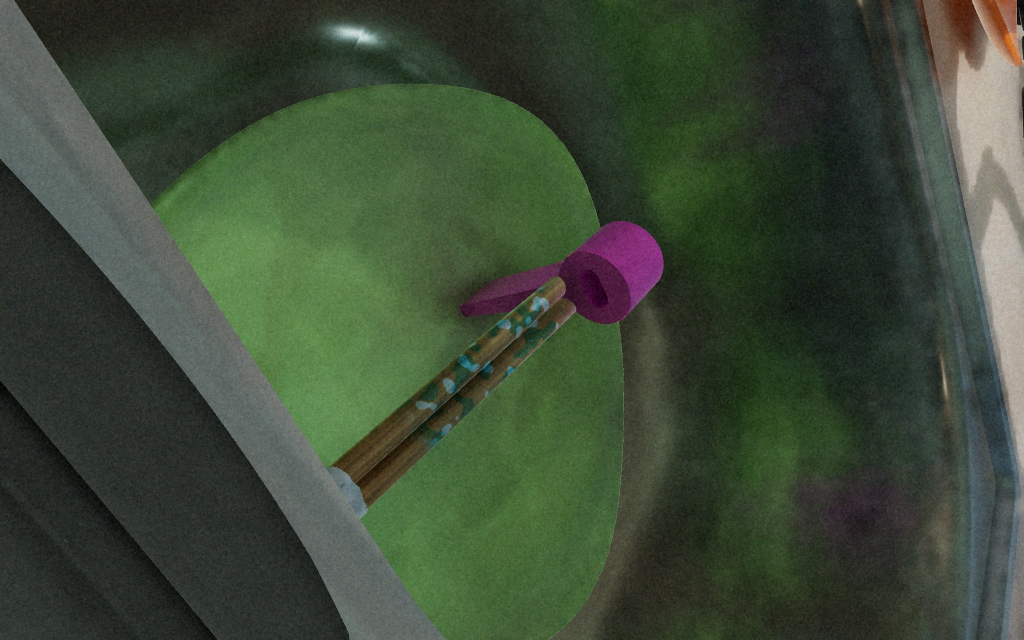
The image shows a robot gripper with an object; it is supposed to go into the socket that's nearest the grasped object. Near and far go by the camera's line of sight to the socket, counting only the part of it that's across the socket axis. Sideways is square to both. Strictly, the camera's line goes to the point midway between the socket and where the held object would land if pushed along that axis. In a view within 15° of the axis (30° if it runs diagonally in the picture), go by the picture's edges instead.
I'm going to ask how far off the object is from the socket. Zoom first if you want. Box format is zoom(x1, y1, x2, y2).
zoom(460, 170, 690, 400)
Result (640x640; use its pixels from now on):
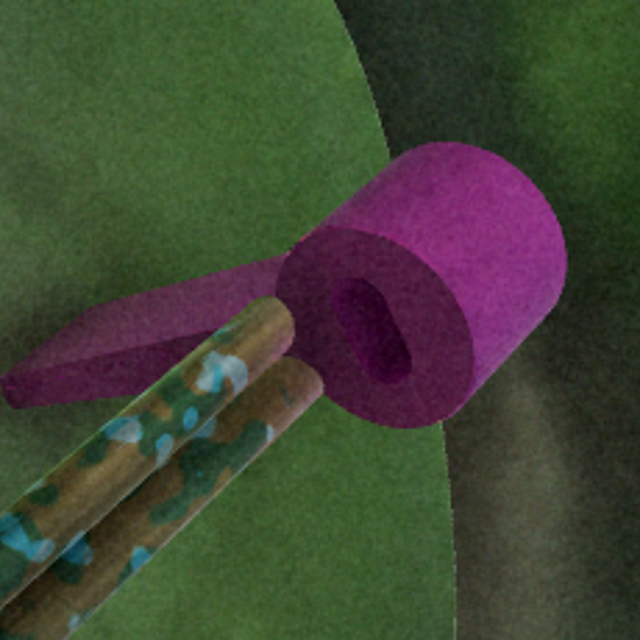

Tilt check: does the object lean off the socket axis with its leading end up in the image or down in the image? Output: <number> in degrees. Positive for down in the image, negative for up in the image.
0

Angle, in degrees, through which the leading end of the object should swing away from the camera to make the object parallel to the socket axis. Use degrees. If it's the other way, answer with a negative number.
0

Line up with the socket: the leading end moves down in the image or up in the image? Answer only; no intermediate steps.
down

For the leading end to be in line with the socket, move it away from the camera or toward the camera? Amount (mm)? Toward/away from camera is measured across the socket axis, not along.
away, 4 mm

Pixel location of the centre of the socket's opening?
[371, 331]

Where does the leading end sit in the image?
[290, 345]

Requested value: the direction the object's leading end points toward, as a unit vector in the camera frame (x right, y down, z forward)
[0.60, -0.51, 0.62]

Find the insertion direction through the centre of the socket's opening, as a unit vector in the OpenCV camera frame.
[0.59, -0.52, 0.61]

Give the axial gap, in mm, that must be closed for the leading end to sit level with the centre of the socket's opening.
15 mm

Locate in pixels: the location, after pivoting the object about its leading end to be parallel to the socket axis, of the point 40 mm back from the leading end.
[73, 543]

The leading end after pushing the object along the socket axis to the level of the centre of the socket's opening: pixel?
[357, 284]
